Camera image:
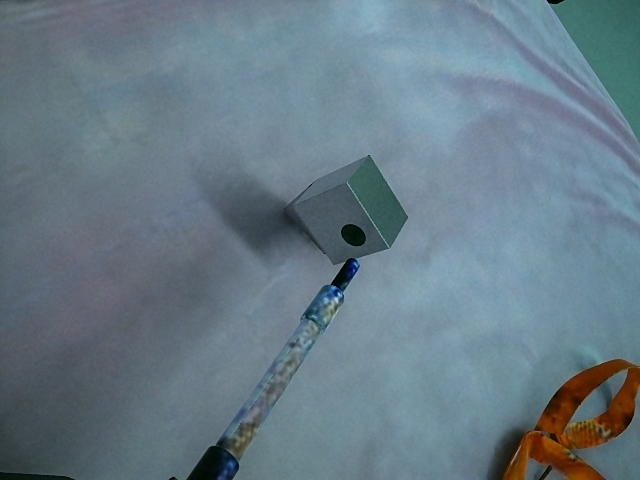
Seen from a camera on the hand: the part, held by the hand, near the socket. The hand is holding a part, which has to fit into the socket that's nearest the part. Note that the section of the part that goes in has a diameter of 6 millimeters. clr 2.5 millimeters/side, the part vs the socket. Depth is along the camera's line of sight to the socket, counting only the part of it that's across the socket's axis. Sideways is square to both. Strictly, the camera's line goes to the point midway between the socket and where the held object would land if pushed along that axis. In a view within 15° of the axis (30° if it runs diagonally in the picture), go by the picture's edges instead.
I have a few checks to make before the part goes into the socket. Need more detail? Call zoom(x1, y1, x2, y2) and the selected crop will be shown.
zoom(270, 190, 410, 330)
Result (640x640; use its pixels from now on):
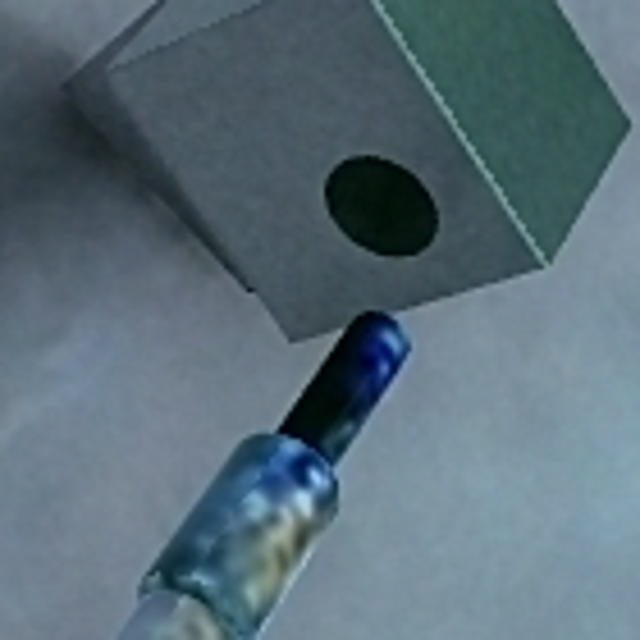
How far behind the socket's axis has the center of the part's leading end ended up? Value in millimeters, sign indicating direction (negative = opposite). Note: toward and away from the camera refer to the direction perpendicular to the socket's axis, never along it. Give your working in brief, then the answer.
Leading end at (384, 332), socket at (381, 207)
Gap along the axis ≈ 7.8 mm
Pushed straight in, it lands at (417, 281)
Its miss has a component of 41.3 px away from the viewer
Scale that way ≈ 8.0 px/mm
Offset = 41.3 / 8.0 = 5.2 mm
Final answer: +5.2
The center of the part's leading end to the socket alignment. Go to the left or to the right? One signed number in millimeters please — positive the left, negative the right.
+6.5
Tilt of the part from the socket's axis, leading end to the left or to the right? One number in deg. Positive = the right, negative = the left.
0
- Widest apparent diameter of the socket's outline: 123 px
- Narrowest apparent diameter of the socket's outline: 90 px
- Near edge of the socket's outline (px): (406, 168)
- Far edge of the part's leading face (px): (371, 350)
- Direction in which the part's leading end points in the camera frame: [0.45, -0.58, 0.68]
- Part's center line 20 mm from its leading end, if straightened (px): (290, 476)
